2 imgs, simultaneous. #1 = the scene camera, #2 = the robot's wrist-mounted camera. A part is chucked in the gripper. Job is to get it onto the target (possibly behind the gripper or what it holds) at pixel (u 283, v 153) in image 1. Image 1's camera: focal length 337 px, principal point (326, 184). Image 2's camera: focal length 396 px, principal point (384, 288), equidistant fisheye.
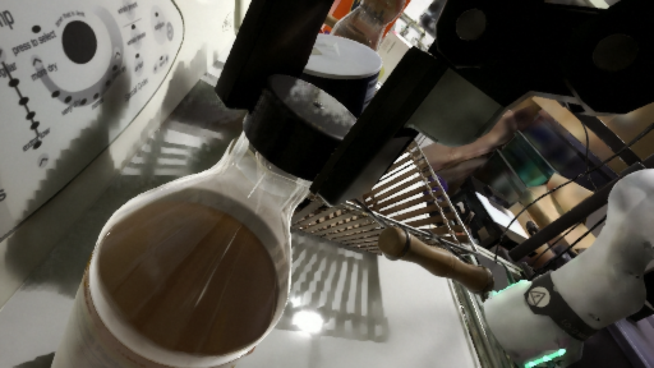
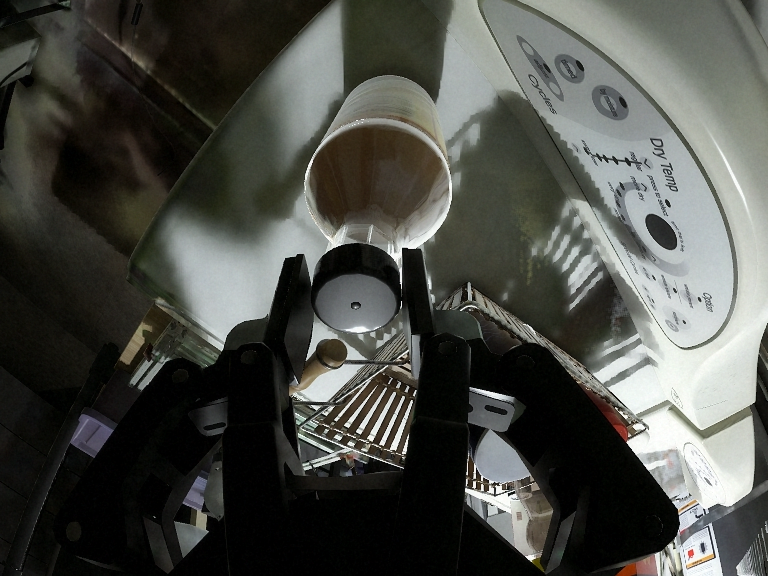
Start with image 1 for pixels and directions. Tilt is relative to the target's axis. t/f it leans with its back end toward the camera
false
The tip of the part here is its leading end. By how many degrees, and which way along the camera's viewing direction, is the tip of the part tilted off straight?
2° toward the camera
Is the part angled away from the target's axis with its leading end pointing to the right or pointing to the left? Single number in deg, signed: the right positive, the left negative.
+4
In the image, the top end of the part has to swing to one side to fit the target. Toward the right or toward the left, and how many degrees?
Toward the right, 4°
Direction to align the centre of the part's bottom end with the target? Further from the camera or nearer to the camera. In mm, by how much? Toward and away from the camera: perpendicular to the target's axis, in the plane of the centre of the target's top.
2 mm nearer
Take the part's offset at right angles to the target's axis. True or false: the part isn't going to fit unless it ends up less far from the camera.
True
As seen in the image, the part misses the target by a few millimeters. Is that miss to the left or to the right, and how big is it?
To the right, 1 mm
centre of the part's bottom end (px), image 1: (294, 145)
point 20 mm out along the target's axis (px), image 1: (324, 96)
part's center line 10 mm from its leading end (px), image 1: (312, 116)
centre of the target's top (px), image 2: (358, 268)
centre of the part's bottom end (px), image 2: (356, 278)
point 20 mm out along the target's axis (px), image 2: (350, 308)
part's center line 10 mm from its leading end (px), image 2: (355, 298)
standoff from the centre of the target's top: 3 mm
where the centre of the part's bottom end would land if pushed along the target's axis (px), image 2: (358, 272)
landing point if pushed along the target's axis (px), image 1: (289, 153)
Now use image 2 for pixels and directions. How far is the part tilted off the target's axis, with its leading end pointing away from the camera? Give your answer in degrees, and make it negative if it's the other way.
+1
